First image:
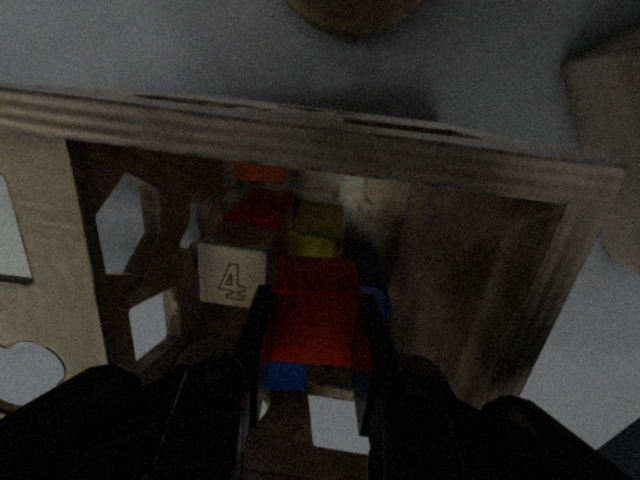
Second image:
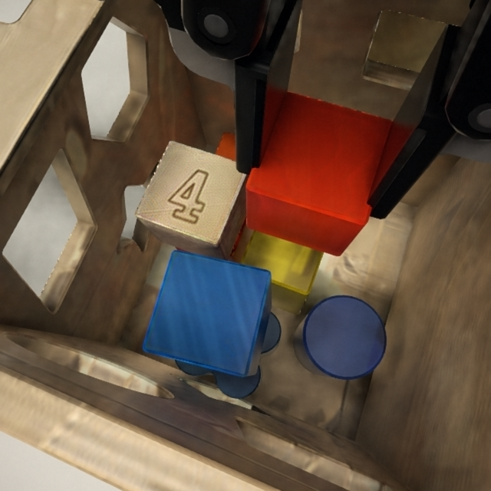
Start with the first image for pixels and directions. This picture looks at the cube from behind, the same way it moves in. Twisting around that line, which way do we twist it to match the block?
Clockwise.

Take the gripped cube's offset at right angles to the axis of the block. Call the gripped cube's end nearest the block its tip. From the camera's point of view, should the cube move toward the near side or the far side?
Toward the far side.

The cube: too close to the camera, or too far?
Too close

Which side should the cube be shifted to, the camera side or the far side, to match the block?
The far side, 5.9 mm.

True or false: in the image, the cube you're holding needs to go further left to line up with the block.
True

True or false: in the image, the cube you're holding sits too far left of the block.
False

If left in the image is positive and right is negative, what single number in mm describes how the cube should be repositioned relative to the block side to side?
+3.0 mm

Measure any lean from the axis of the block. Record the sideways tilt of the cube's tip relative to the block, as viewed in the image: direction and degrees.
Left, 3°

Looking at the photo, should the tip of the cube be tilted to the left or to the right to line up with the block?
To the right.
